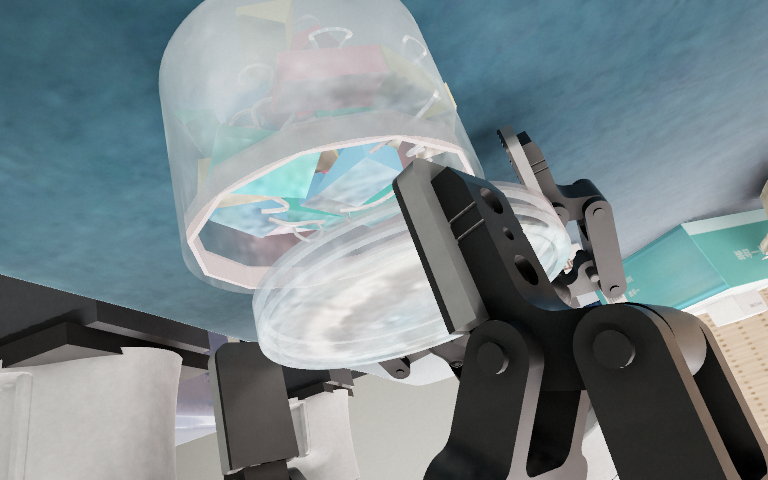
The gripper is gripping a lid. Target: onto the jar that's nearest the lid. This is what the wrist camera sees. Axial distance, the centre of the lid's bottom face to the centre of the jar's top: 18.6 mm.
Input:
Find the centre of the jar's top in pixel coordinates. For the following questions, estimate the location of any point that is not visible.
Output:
x=341, y=229
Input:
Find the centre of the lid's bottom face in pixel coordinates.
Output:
x=408, y=276
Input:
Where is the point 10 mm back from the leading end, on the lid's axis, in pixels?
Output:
x=417, y=303
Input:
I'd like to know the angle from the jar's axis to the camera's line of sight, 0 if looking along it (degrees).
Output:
64 degrees
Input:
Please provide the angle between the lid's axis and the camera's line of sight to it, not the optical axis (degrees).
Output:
68 degrees
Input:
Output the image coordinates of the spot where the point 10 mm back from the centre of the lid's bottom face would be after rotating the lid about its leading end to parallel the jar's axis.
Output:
x=417, y=304
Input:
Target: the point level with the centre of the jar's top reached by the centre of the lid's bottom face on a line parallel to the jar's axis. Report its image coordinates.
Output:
x=391, y=228
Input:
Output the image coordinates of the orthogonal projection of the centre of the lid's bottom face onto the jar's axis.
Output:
x=356, y=281
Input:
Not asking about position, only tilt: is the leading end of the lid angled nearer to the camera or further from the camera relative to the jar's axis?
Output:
Further
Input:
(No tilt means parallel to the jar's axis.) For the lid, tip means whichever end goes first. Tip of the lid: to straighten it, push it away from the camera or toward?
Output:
Toward
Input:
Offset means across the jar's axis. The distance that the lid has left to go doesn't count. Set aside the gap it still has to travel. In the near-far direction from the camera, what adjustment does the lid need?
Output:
Move it nearer the camera.
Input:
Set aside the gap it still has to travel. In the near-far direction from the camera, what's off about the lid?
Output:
It's too far from the camera.
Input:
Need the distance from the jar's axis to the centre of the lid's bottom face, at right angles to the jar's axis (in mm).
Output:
19.8 mm
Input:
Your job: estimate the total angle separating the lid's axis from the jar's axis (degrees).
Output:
4 degrees
